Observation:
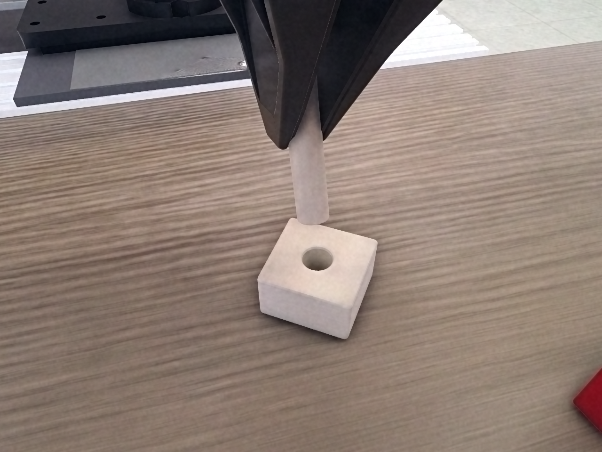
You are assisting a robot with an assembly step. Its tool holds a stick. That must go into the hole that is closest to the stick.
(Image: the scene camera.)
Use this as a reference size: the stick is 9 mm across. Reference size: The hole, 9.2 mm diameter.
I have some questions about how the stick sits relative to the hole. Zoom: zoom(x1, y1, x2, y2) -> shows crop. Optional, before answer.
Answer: zoom(220, 80, 440, 300)
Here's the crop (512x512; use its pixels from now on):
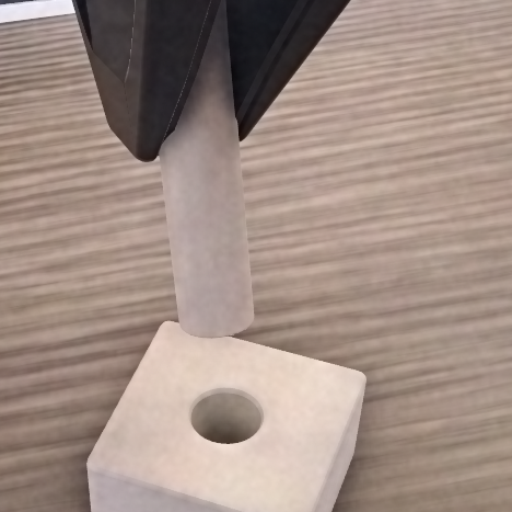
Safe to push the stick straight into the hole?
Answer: Not yet. Swing the stick's tail end 7 degrees right and 17 degrees towards the camera, pivoting on its lower end. Shift the stick 1.6 mm right and 1.0 mm away from the camera. Then push it straight in.
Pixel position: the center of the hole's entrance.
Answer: (226, 413)
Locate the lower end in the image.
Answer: (217, 322)
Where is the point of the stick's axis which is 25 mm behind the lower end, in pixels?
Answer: (195, 117)
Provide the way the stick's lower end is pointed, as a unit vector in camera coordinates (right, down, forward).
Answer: [0.10, 0.89, 0.44]
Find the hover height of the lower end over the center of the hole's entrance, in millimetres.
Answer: 17.2 mm
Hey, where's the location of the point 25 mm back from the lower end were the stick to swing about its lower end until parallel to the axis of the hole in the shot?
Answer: (222, 146)
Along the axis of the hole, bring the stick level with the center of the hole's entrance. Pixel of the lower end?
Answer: (213, 418)
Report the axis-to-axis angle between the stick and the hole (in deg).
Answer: 19 degrees
